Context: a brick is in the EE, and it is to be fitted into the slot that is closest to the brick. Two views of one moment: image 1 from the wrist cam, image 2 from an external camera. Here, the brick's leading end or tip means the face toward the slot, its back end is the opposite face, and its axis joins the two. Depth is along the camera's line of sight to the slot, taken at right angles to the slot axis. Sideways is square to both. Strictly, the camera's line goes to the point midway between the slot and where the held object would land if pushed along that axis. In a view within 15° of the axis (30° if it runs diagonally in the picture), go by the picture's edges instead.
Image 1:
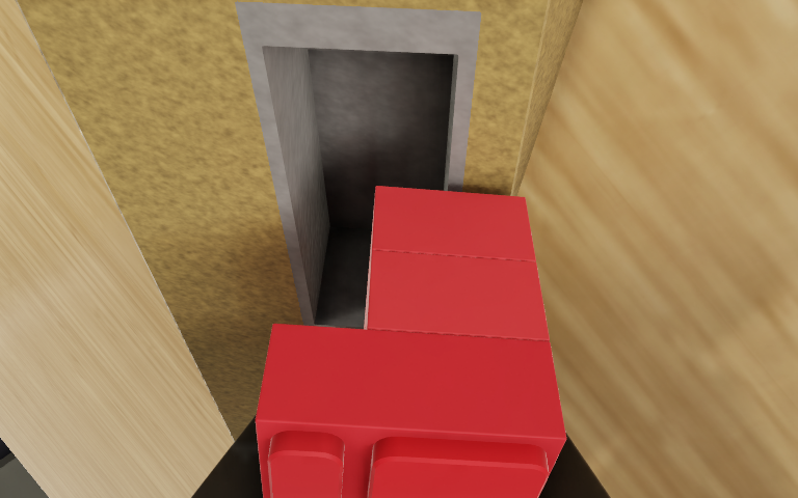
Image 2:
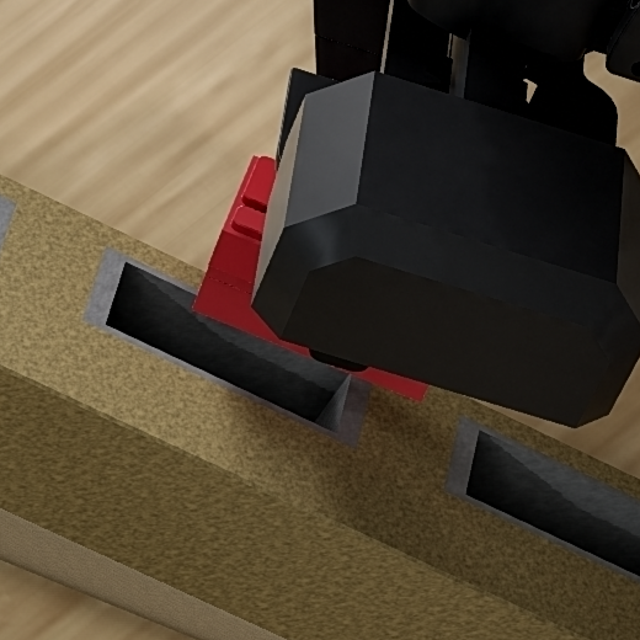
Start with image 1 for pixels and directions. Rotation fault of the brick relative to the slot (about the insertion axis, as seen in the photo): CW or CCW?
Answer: CW
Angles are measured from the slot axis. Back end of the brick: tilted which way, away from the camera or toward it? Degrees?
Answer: Toward the camera, 9.0°
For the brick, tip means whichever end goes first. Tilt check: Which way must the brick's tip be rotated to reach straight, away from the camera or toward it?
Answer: The tip must be rotated 9.0° toward the camera.
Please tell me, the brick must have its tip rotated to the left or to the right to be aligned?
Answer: To the right.
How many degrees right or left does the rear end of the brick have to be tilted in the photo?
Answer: 2.7° left.
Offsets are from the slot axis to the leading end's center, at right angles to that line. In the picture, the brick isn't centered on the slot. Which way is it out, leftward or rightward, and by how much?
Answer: Rightward, 8 mm
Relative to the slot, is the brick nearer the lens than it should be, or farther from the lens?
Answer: Farther
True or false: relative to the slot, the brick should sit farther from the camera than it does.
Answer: False
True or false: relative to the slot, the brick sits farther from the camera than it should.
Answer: True
